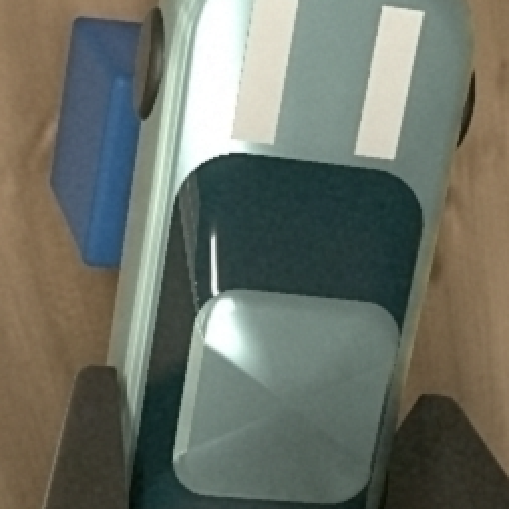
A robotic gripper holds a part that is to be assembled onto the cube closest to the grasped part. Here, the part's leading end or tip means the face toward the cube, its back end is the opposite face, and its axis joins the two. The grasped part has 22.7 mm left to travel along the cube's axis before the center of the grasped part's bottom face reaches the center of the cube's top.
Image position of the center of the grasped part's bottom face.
(255, 269)

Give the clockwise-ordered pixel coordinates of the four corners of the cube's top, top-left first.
(111, 74), (316, 91), (273, 278), (81, 272)

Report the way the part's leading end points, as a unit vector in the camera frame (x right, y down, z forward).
[-0.15, -0.28, 0.95]

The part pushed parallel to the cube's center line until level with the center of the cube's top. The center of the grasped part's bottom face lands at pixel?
(196, 184)

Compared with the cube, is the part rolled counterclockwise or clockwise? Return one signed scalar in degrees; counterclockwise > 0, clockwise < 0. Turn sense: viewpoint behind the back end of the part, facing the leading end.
-1

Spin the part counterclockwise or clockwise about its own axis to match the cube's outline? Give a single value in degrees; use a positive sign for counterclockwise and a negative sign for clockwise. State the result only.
1

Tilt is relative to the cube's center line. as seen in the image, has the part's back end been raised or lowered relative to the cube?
it's been raised.

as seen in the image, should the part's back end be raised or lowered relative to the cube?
it should be lowered.

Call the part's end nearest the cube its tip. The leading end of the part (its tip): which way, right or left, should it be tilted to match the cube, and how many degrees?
Left, 7°
